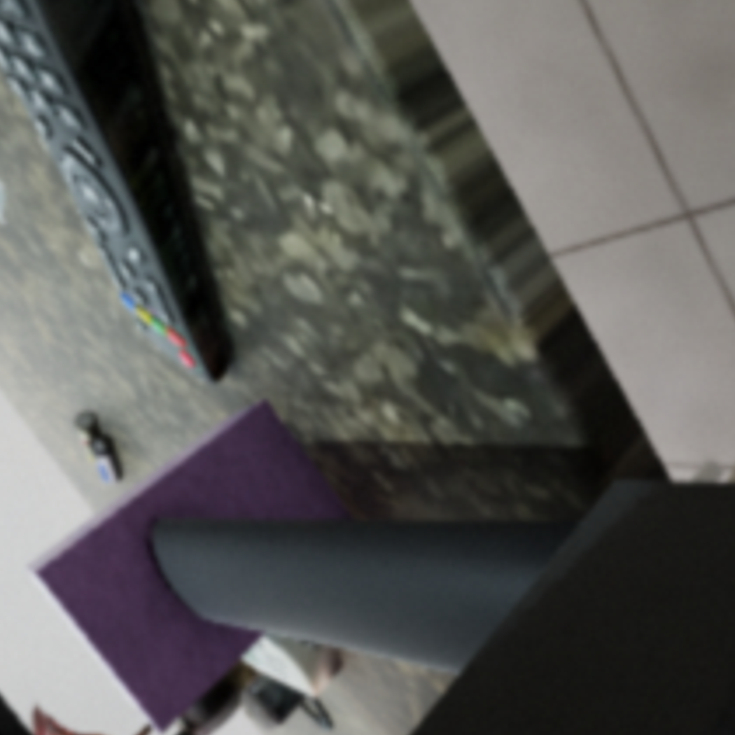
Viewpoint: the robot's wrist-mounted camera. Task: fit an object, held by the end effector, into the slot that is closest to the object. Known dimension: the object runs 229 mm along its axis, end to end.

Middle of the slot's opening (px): (180, 576)
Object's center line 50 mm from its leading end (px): (275, 591)
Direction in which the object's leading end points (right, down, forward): [-0.68, 0.17, 0.72]
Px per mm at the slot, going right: 3.3
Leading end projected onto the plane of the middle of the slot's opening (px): (178, 577)

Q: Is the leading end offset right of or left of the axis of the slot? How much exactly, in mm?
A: 0 mm

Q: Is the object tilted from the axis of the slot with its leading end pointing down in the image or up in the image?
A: Up

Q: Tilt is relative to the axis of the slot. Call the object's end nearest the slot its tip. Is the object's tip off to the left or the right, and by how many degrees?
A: The left, 15°

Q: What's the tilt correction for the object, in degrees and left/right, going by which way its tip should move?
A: 15° right
